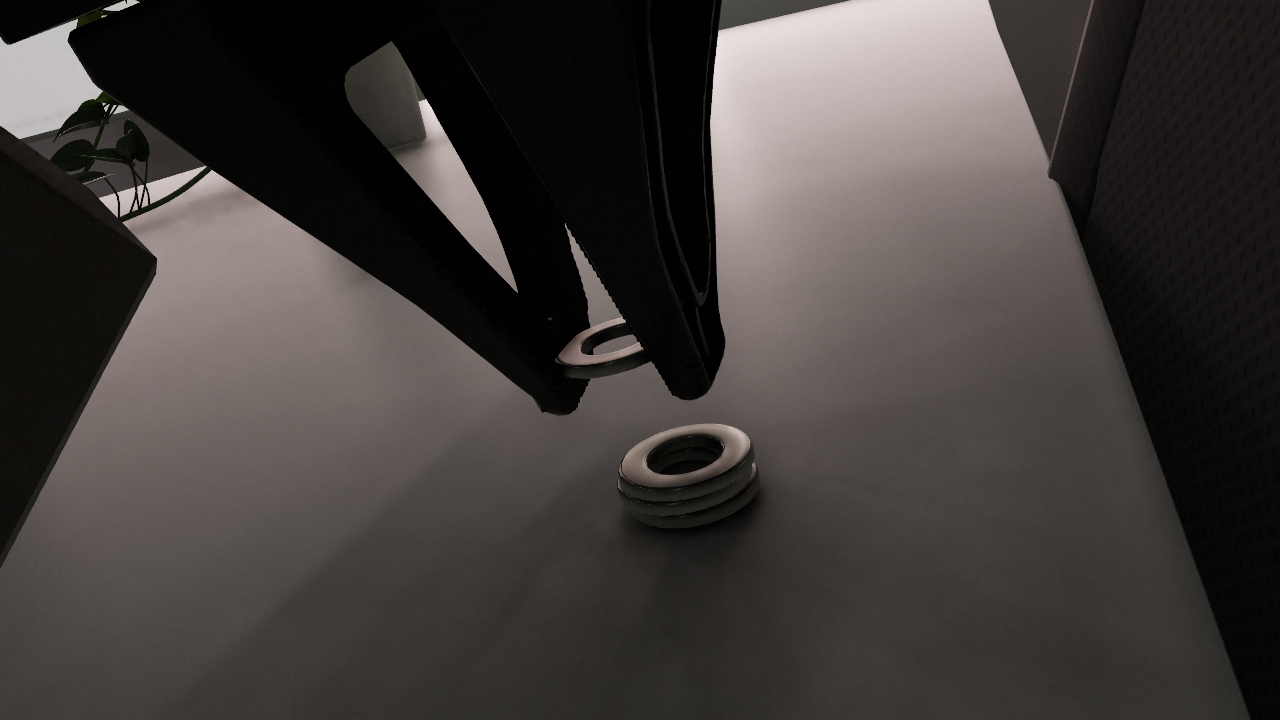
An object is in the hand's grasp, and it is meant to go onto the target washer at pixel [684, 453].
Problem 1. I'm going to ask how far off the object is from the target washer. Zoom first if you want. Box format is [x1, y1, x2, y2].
[470, 270, 820, 620]
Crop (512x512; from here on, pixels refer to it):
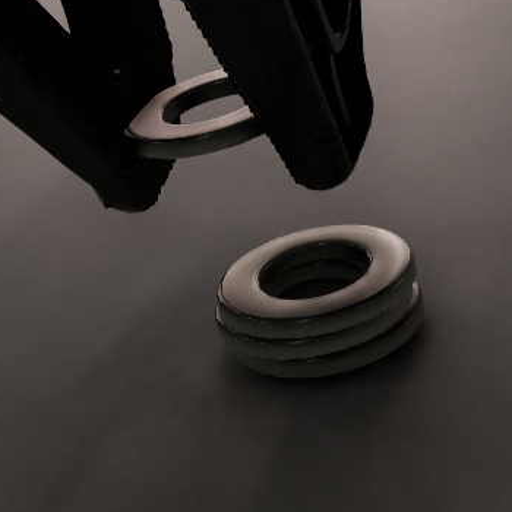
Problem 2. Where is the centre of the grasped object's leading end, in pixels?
(218, 116)
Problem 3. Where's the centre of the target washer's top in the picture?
(313, 268)
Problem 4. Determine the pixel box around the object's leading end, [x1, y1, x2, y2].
[127, 76, 310, 159]
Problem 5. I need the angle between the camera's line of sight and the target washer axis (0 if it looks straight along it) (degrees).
63
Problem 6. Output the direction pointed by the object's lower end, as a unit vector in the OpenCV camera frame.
[0.28, 0.90, 0.34]
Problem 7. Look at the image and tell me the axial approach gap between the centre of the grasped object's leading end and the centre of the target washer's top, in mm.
13
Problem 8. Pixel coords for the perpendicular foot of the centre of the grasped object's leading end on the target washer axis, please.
(284, 144)
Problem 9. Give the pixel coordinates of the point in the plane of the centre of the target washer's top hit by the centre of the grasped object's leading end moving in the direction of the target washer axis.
(247, 231)
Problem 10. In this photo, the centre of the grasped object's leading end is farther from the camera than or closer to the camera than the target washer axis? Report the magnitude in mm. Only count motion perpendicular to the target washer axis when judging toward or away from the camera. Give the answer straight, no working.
12 mm farther
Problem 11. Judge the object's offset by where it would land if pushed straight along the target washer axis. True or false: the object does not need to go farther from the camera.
True
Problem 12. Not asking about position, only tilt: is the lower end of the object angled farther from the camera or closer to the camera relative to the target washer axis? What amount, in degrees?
0 deg
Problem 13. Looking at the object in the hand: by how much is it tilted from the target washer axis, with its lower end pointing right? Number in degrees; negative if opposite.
3
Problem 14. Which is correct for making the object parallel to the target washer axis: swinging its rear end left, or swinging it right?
Right
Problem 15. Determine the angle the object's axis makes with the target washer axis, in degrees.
3
